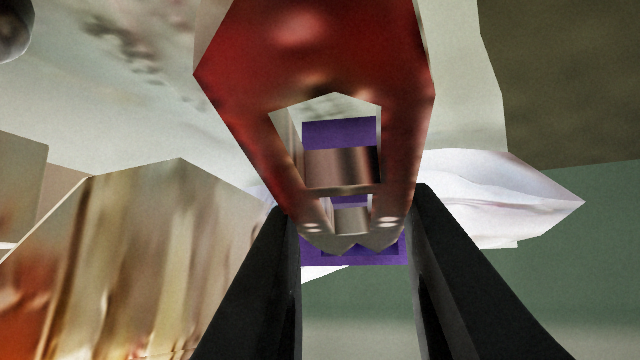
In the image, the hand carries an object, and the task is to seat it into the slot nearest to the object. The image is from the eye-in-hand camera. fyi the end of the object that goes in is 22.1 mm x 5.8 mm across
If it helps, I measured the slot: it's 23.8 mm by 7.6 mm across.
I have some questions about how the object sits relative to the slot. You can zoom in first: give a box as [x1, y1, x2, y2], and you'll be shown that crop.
[210, 100, 470, 360]
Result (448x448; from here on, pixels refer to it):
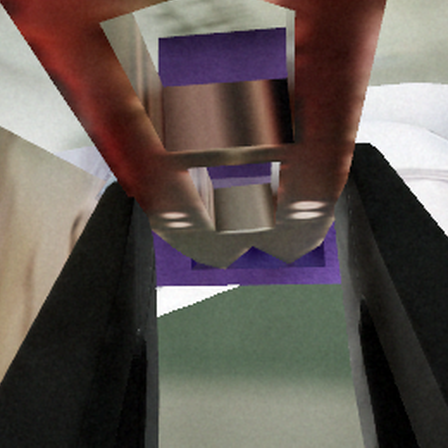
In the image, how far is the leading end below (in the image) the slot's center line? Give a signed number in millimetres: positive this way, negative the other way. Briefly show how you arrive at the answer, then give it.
Leading end at (254, 250), slot at (256, 247)
Gap along the axis ≈ 3.5 mm
Pushed straight in, it lands at (256, 246)
Its miss has a component of 1.2 px up in the image
Scale that way ≈ 5.56 px/mm
Offset = 1.2 / 5.56 = 0.2 mm
Final answer: -0.2
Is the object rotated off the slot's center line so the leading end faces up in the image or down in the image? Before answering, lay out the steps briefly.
Leading end at (254, 250)
50 mm back along its center line: (238, 170)
If it were straight, that would be at (210, 354)
The difference has a component of 177.0 px up in the image
At about 9.47 px/mm, that's 177.0 / 9.47 = 18.7 mm
Its tail end leans asin(18.7 / 50) = 22° that way, so its leading end points down in the image
Final answer: down
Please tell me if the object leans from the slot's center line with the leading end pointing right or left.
left
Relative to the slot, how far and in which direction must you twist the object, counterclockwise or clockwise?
Twist it 3° clockwise.
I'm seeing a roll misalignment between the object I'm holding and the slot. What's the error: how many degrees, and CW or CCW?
3° CCW
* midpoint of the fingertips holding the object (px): (240, 195)
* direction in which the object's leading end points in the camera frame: [0.12, 0.32, 0.94]
